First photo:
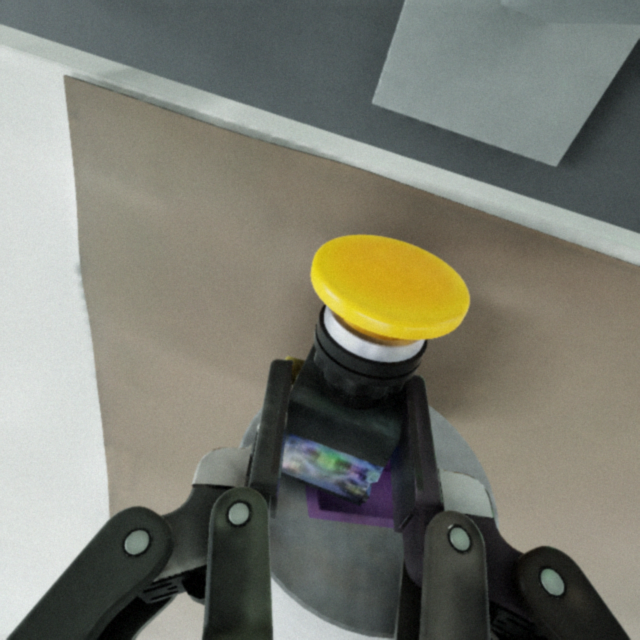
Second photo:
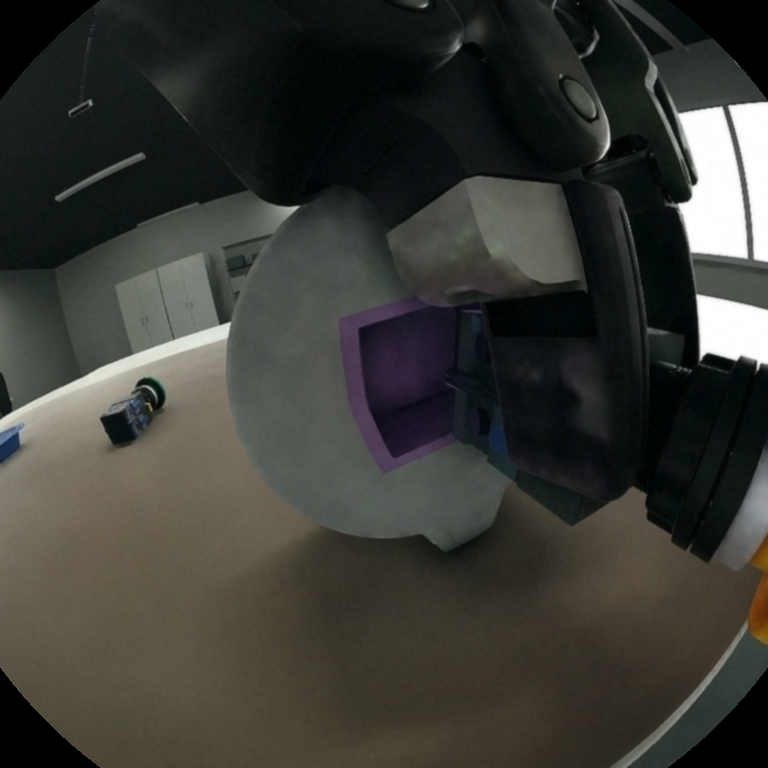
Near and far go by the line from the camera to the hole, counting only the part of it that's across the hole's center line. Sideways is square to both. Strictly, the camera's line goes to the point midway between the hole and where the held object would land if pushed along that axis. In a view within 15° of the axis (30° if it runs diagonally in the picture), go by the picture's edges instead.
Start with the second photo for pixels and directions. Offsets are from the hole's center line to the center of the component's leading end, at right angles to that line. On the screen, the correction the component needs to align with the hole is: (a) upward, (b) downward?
(b) downward

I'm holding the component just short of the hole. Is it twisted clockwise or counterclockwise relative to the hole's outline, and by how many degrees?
Clockwise, 14.7 degrees.

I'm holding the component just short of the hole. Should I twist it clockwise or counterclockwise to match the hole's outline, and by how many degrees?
Counterclockwise, 14.7 degrees.

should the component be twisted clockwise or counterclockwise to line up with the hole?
counterclockwise

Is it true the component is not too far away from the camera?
No
